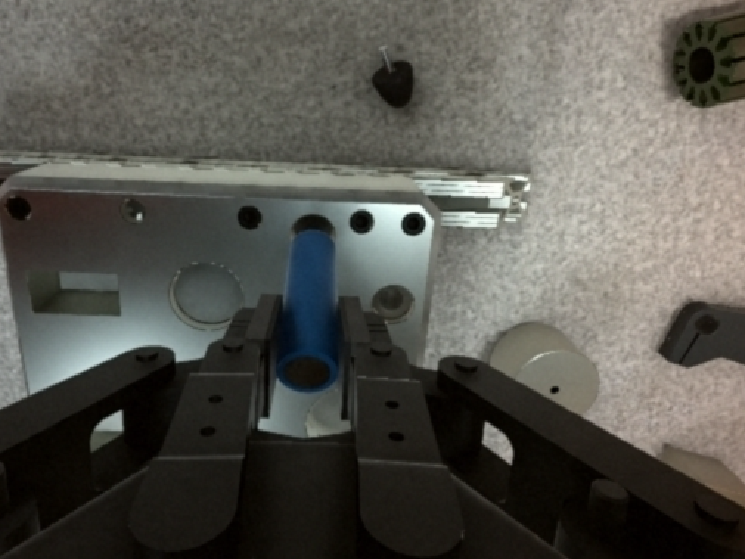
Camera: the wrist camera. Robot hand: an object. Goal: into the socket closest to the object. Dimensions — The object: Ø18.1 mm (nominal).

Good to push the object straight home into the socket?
Not yet. Tilt the object's rear end 15° toward the camera, pivoting on its leading end. Shift the object 0.20 cm toward the camera. Then push it straight in.

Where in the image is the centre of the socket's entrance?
(312, 236)

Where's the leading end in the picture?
(312, 248)

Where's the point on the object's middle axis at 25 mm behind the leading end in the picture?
(311, 288)

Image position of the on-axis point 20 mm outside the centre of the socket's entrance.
(312, 253)

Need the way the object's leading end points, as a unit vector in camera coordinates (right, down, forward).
[0.01, -0.55, 0.84]

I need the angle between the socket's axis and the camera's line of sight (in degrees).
18

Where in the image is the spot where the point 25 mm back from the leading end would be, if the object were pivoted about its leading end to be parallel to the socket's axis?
(312, 272)

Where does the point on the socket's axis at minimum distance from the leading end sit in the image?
(312, 243)

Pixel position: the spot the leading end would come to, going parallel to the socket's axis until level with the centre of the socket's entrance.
(313, 241)
